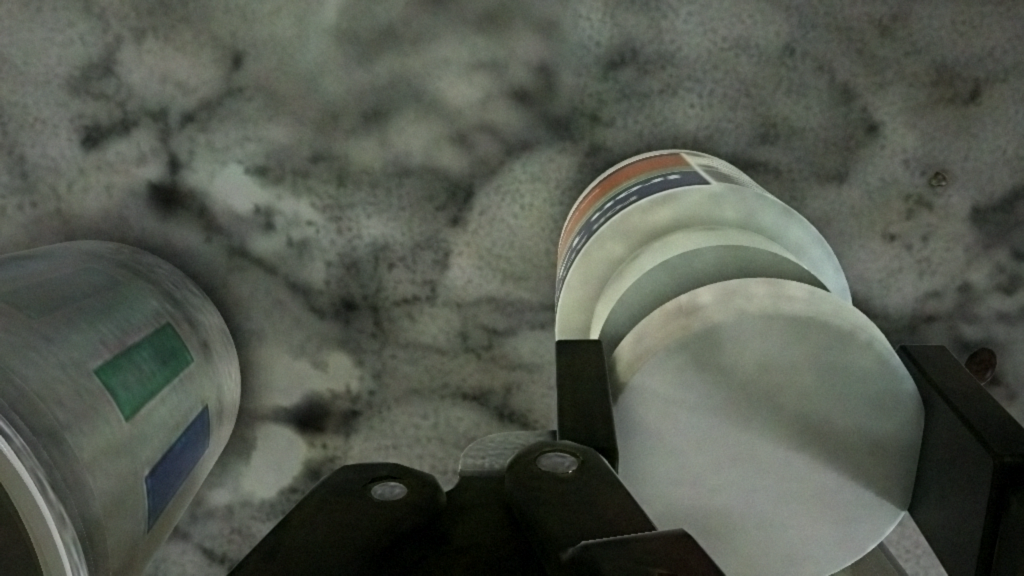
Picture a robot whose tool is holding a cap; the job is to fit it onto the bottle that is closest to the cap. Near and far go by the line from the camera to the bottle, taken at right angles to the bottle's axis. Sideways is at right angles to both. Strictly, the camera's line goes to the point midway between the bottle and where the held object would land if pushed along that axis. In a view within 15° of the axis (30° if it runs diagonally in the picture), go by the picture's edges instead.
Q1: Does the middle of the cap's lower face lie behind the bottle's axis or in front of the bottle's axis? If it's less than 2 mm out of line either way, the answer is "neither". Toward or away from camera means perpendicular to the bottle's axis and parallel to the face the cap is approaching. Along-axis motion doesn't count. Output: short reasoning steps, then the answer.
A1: Leading end at [747, 421], bottle at [724, 374]
Gap along the axis ≈ 7.1 mm
Pushed straight on, it lands at [740, 405]
Its miss has a component of 34.8 px away from the viewer
Scale that way ≈ 6.17 px/mm
Offset = 34.8 / 6.17 = 5.6 mm
Answer: behind
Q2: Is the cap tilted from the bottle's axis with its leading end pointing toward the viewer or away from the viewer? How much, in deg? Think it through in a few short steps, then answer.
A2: If it were straight, the cap would be seen about 21° from end-on
It's seen about 31° from end-on
Its tail end leans 31 - 21 = 10° away from the viewer, so its leading end points toward the viewer
Answer: toward, 10°
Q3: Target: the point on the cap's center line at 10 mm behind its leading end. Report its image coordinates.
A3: [759, 457]
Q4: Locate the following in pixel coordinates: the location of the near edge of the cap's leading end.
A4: [683, 292]
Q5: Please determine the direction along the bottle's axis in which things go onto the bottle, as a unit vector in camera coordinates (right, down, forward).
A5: [0.05, -0.22, 0.97]
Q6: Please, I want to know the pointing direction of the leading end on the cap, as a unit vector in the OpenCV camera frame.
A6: [0.03, -0.39, 0.92]
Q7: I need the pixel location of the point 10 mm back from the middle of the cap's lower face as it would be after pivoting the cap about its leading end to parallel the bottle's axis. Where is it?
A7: [759, 445]
